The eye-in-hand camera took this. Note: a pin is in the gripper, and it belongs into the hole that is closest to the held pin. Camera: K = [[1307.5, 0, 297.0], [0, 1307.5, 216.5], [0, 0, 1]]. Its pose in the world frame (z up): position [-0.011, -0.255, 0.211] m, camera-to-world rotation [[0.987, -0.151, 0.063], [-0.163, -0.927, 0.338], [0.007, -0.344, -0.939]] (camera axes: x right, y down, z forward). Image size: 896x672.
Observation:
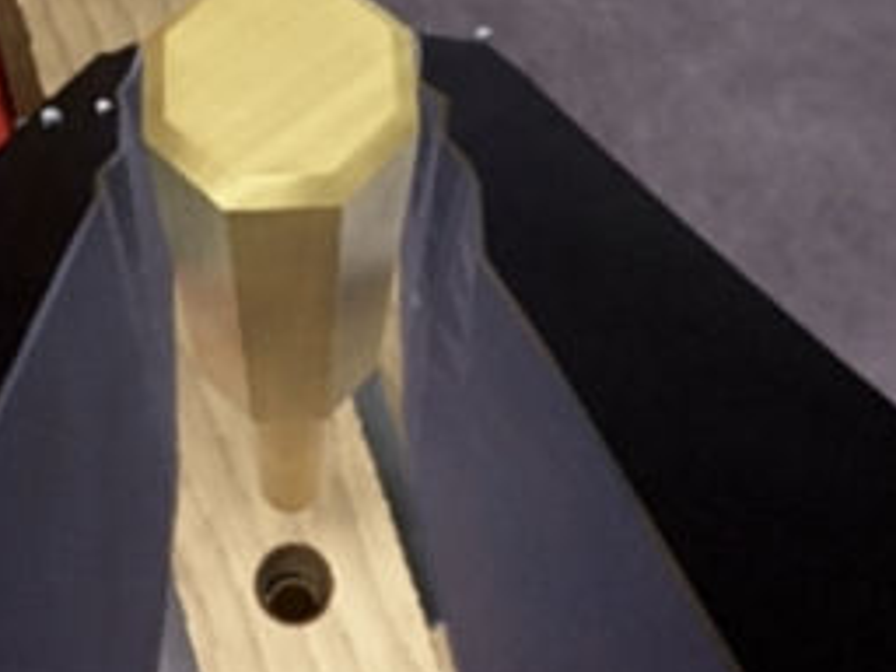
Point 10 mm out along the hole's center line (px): (295, 574)

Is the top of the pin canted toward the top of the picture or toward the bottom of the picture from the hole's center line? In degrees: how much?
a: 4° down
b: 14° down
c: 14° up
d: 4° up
d

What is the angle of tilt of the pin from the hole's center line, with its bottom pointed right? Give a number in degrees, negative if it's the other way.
0
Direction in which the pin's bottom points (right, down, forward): [0.00, 0.41, 0.91]

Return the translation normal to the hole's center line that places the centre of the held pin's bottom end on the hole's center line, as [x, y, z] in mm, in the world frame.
[-1.0, -8.5, 0.0]
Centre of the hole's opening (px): (294, 583)

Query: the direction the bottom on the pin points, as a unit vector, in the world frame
[0.00, -0.07, -1.00]
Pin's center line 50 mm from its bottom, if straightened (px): (292, 354)
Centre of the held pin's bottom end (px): (290, 484)

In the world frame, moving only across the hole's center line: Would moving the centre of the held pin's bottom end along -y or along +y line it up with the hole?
-y

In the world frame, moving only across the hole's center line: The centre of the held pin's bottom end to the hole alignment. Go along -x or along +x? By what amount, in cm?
-x, 0.10 cm

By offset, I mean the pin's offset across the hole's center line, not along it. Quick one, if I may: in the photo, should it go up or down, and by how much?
Down, 8.6 mm
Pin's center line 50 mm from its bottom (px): (285, 295)
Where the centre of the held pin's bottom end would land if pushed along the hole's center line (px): (290, 493)
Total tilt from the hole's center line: 4°
